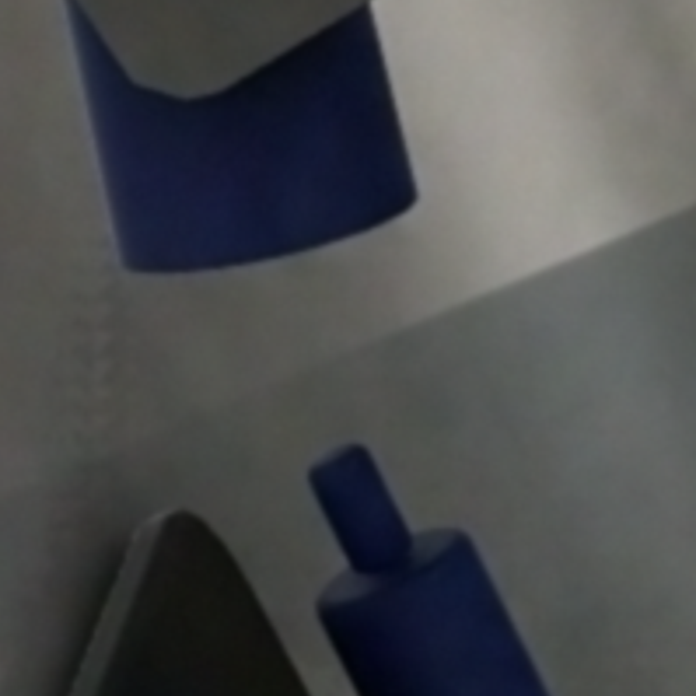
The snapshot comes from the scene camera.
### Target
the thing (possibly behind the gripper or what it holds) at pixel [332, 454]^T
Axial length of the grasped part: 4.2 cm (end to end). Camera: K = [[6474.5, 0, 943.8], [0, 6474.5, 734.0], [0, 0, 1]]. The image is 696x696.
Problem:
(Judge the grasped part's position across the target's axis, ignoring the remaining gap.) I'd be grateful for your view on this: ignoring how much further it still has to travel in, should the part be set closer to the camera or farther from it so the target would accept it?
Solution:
farther
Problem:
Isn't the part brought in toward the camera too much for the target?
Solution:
Yes
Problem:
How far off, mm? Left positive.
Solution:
-3 mm
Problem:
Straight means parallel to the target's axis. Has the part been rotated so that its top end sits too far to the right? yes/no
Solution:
yes
